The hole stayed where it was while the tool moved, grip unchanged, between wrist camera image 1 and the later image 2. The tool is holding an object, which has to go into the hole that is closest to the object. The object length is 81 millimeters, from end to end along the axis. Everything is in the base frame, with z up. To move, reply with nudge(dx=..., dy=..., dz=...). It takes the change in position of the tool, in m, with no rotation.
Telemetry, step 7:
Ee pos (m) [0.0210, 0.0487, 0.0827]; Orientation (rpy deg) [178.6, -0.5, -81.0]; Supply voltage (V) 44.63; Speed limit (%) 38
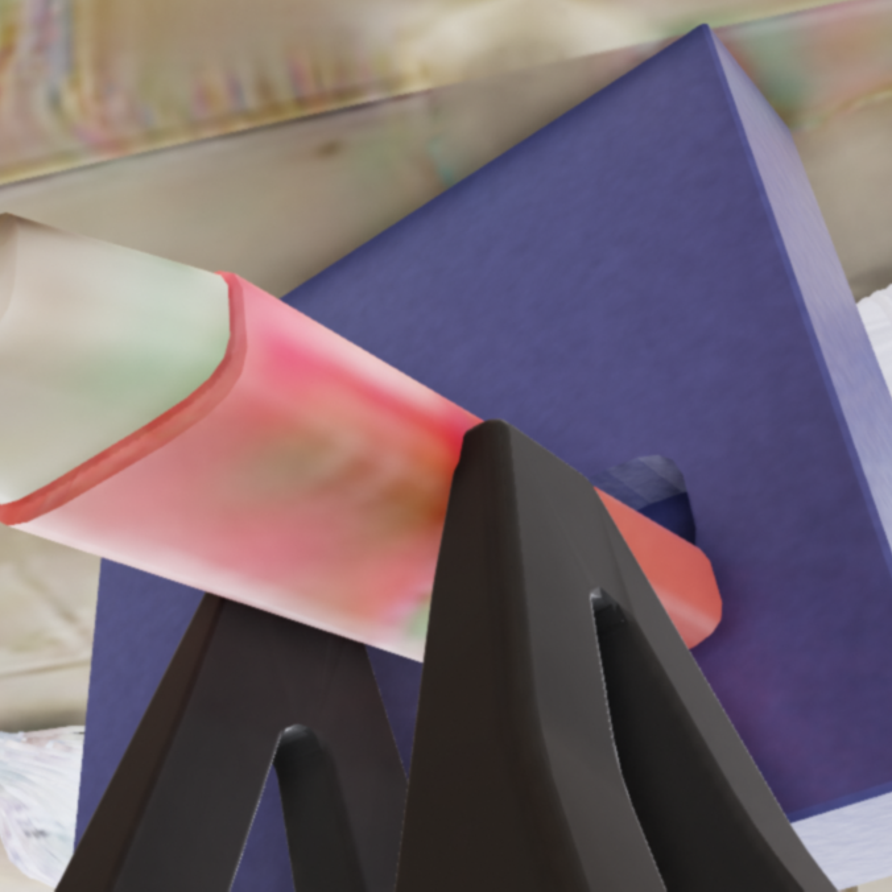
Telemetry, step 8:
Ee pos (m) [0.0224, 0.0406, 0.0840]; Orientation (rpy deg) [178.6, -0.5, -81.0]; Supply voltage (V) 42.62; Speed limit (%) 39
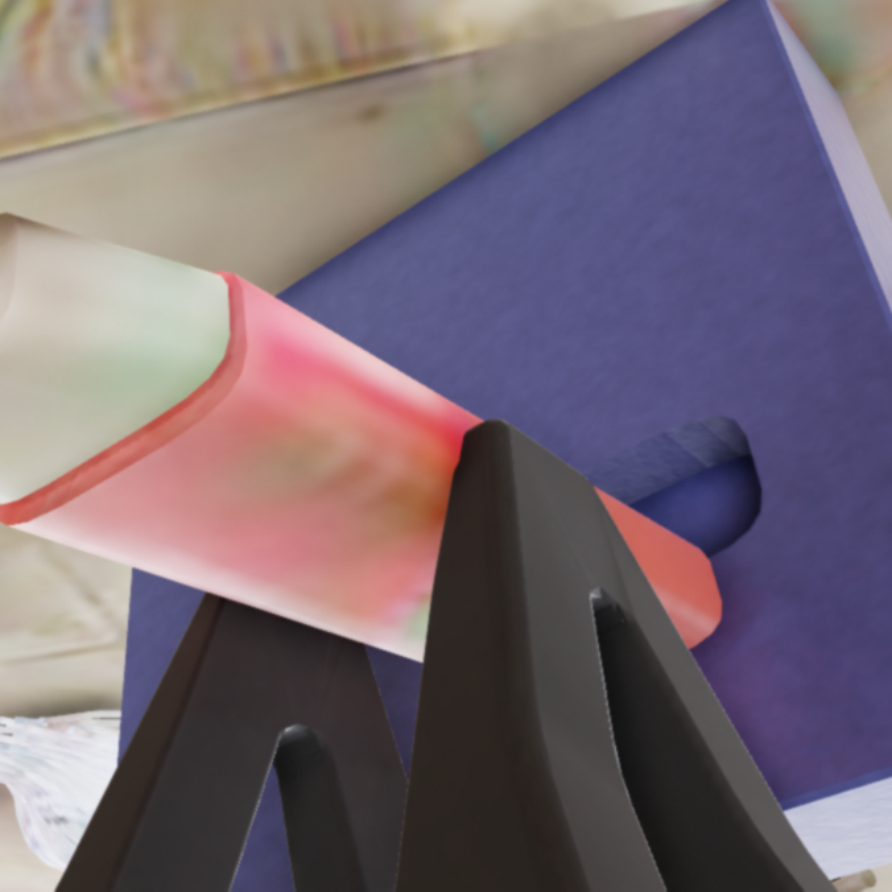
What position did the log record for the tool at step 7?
[0.0210, 0.0487, 0.0827]

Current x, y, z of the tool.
[0.0224, 0.0406, 0.0840]

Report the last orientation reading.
[178.6, -0.5, -81.0]
